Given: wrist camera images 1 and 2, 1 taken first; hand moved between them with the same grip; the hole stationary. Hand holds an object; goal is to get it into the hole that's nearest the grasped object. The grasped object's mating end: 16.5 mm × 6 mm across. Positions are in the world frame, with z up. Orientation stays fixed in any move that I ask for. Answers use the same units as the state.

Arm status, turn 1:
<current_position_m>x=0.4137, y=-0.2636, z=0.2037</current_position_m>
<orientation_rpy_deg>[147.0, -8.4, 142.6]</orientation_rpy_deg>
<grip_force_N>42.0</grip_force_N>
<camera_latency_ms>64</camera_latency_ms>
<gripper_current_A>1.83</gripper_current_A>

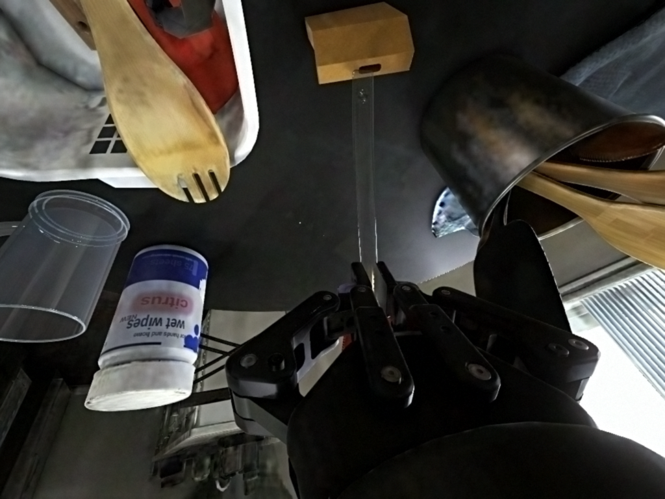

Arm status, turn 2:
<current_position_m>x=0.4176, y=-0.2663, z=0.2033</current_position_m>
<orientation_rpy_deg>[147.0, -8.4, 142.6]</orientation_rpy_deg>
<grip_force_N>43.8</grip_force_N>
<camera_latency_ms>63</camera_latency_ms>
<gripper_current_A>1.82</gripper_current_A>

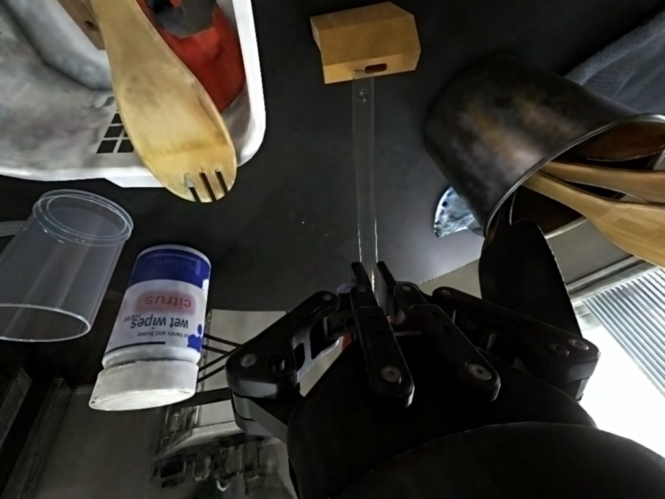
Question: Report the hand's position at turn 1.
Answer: x=0.4137, y=-0.2636, z=0.2037
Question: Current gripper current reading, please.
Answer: 1.82 A
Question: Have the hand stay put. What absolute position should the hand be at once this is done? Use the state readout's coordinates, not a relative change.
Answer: x=0.4176, y=-0.2663, z=0.2033
